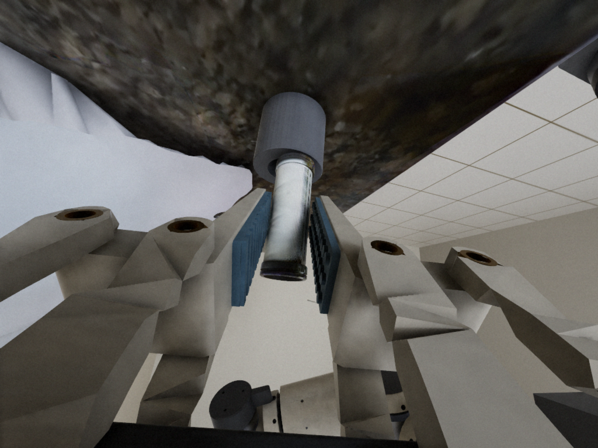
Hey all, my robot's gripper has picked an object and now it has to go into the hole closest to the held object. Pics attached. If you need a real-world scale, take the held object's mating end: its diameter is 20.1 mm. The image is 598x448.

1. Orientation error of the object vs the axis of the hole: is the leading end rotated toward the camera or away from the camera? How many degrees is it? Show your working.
If it were straight, the object would be seen about 56° from end-on
It's seen about 53° from end-on
Its rear end leans 56 - 53 = 3° toward the camera, so its leading end points away from the camera
Final answer: 3° away

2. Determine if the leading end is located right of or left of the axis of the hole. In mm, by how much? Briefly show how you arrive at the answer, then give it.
Leading end at (295, 164), hole at (287, 170)
Gap along the axis ≈ 2.4 mm
Pushed straight in, it lands at (296, 161)
Its miss has a component of 7.4 px right
Scale that way ≈ 1.82 px/mm
Offset = 7.4 / 1.82 = 4.1 mm
Final answer: 4.1 mm right

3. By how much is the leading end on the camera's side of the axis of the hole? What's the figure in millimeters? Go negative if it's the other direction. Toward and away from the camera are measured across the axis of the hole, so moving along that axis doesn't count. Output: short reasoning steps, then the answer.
Leading end at (295, 164), hole at (287, 170)
Gap along the axis ≈ 2.4 mm
Pushed straight in, it lands at (296, 161)
Its miss has a component of 10.6 px toward the camera
Scale that way ≈ 1.03 px/mm
Offset = 10.6 / 1.03 = 10.3 mm
Final answer: 10.3
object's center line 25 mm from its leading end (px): (291, 207)
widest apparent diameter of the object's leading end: 38 px
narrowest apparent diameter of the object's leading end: 24 px
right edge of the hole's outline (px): (307, 173)
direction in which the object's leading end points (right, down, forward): [0.08, -0.93, 0.37]
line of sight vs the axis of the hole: 58°
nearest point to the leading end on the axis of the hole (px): (287, 174)
